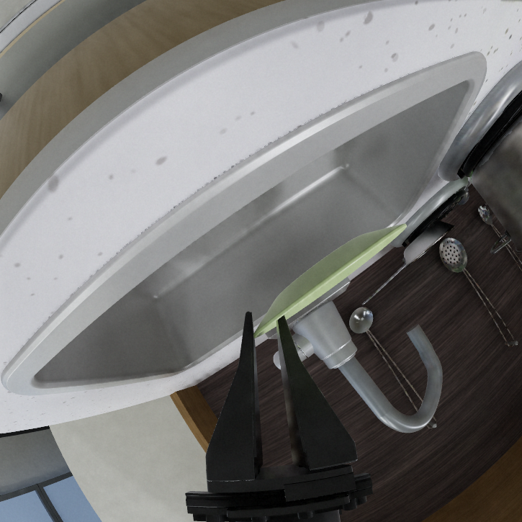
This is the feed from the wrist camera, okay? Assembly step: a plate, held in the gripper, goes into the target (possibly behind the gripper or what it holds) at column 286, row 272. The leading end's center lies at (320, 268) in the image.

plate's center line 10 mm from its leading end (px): (331, 283)
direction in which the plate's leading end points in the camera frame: [-0.57, -0.80, 0.20]
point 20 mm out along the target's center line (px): (308, 304)
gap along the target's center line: 0.0073 m
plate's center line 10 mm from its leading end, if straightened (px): (331, 283)
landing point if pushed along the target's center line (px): (313, 258)

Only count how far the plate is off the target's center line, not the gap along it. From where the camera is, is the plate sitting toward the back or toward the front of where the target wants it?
back

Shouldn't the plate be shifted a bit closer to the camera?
Yes

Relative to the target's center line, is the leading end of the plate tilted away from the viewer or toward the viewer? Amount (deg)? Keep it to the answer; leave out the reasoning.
toward, 5°

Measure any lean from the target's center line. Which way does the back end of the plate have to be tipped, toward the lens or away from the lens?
Toward the lens

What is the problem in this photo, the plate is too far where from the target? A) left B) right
B

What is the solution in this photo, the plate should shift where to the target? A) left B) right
A
